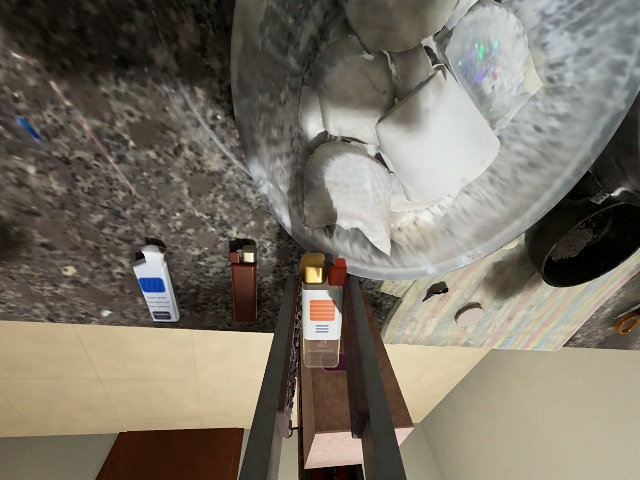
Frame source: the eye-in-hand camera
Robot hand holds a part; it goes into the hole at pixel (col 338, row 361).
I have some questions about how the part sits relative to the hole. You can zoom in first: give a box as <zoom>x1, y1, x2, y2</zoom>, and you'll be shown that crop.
<zoom>180, 240, 400, 460</zoom>
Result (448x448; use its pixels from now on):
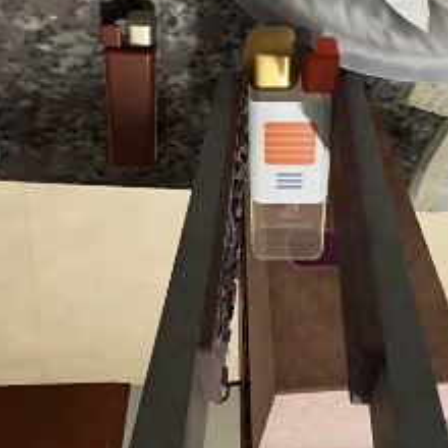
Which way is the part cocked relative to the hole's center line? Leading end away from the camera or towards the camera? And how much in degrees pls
Towards, 1°
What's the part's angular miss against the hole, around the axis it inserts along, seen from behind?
6 degrees clockwise
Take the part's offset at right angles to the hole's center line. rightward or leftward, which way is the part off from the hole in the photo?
leftward
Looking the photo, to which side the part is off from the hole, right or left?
Left
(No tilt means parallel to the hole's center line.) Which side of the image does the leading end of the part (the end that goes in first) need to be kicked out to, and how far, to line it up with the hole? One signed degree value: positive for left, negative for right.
8°
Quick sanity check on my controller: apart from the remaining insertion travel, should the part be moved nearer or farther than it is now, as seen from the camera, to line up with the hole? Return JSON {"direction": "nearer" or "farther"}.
{"direction": "farther"}
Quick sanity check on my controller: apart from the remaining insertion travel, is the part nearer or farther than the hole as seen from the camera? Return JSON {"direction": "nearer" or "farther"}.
{"direction": "nearer"}
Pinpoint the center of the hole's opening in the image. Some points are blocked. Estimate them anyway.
(322, 247)
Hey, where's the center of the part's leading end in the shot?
(287, 247)
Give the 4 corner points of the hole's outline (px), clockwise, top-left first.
(288, 231), (350, 231), (358, 265), (291, 266)
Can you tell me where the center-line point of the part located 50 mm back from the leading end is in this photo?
(290, 114)
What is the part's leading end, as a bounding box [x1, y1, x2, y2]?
[254, 232, 320, 262]
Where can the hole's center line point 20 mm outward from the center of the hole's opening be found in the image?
(334, 210)
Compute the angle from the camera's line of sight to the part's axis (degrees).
34°
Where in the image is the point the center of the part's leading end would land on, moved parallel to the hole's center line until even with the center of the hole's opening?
(279, 276)
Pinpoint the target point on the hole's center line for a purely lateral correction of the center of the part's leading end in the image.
(331, 219)
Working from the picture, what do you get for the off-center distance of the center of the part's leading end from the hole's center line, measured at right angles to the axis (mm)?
17.3 mm
